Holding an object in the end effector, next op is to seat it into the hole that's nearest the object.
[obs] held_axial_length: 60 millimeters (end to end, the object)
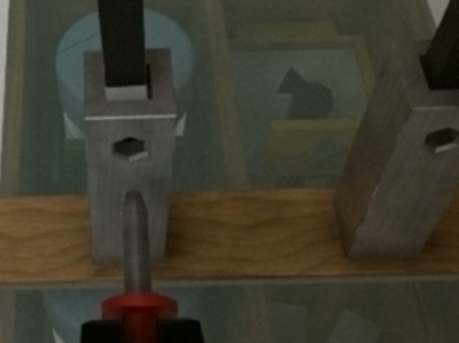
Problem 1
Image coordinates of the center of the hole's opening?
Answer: (129, 149)
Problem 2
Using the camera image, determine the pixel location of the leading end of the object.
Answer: (133, 191)
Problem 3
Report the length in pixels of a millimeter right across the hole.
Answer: 4.4
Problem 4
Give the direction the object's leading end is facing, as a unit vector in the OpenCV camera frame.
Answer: [0.00, -0.86, 0.51]
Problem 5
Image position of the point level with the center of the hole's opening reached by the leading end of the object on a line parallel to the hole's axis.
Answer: (131, 161)
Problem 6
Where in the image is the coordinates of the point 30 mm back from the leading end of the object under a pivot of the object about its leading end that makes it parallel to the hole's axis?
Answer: (140, 314)
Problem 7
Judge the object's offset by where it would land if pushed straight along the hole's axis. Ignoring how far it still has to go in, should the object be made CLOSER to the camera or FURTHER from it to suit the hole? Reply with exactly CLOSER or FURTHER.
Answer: CLOSER
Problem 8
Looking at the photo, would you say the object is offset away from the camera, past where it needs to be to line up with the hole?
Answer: Yes
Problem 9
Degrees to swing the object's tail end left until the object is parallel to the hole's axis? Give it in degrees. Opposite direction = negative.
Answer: 0
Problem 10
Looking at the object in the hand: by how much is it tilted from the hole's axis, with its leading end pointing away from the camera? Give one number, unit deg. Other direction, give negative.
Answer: -5
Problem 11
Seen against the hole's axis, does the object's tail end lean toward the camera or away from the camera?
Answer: Away
